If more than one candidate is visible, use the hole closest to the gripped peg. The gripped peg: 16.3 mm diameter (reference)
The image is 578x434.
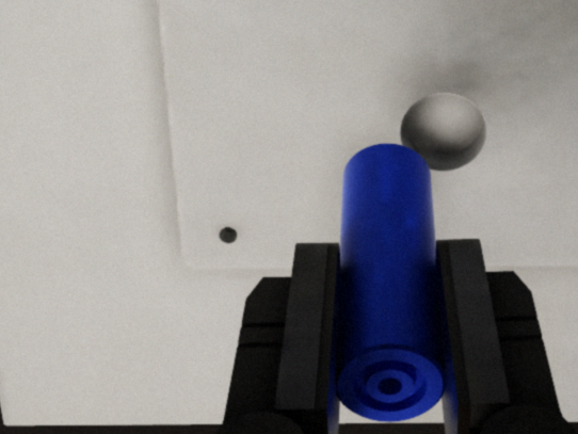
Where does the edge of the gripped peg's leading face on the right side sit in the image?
[430, 175]
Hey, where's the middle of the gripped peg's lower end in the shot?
[386, 177]
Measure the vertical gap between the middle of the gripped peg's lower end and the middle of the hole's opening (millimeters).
18 mm
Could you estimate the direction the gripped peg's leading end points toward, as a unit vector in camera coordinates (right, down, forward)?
[-0.02, -0.52, 0.86]
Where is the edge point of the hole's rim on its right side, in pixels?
[486, 130]
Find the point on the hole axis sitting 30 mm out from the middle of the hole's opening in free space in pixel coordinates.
[451, 209]
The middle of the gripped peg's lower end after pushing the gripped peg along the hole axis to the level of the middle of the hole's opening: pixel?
[387, 134]
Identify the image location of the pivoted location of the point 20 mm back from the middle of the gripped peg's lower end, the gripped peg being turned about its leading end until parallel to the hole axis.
[386, 235]
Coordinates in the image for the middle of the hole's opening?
[443, 132]
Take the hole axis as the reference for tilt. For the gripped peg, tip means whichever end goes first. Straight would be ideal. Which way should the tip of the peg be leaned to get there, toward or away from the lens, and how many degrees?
Away from the lens, 9°
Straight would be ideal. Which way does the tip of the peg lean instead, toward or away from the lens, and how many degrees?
Toward the lens, 9°
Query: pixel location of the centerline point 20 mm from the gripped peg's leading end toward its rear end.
[388, 251]
